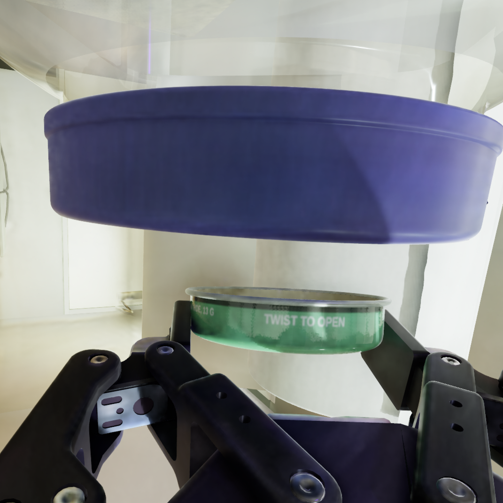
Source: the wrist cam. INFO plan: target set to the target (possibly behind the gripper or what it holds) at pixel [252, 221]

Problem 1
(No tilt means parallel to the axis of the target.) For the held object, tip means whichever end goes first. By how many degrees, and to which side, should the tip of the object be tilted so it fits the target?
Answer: 2° to the right

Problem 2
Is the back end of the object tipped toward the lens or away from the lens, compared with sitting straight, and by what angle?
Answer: Toward the lens, 10°

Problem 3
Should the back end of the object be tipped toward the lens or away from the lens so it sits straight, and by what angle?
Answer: Away from the lens, 10°

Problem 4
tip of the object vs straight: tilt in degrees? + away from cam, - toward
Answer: +10°

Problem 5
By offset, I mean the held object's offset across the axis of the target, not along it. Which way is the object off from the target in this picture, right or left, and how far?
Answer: Right, 12.5 mm

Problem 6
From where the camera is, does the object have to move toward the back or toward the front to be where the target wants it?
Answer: front

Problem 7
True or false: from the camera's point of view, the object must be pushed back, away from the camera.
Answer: False
